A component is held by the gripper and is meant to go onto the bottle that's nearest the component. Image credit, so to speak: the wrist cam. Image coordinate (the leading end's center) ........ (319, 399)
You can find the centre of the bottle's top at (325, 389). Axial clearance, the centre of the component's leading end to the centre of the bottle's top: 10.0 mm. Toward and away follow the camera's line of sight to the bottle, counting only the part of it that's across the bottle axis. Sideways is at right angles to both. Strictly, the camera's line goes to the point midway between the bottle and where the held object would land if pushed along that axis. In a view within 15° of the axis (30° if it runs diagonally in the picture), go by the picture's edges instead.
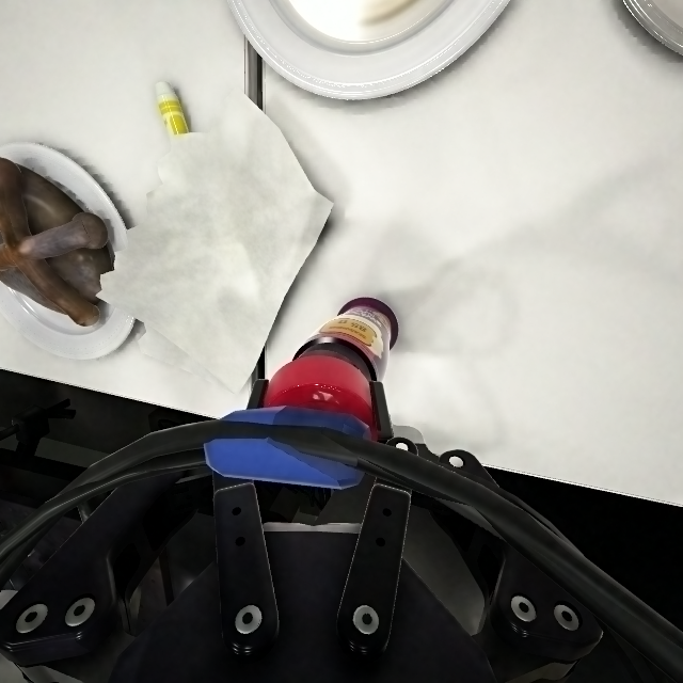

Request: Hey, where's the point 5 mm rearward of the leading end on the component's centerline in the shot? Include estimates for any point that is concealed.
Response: (319, 406)
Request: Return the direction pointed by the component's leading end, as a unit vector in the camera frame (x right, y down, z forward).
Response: [-0.01, -0.51, 0.86]
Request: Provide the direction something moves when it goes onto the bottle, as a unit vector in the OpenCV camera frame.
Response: [0.25, -0.32, 0.91]
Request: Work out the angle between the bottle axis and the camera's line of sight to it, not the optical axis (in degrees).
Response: 31.6°
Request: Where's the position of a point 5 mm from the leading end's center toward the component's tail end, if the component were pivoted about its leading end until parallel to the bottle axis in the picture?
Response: (316, 404)
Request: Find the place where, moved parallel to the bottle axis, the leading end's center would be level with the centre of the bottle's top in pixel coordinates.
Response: (325, 389)
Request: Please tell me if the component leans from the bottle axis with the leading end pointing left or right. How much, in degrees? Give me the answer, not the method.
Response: left, 18.7°
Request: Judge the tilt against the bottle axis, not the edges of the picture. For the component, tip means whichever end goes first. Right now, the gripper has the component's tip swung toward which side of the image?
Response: Left
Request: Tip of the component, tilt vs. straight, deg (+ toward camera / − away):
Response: 2.3°
